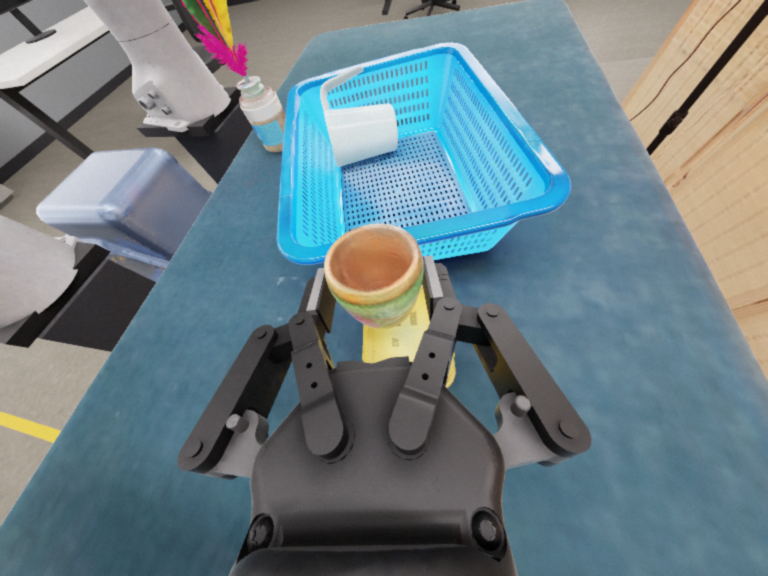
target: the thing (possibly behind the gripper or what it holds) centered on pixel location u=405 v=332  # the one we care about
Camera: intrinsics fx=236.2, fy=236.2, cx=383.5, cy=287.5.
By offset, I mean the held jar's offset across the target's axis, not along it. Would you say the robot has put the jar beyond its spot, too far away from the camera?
Yes
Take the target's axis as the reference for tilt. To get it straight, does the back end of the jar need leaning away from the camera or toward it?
Toward the camera
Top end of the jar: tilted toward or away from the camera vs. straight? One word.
away
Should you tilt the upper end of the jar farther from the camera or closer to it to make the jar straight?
closer
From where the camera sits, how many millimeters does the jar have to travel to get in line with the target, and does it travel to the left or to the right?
10 mm, to the right
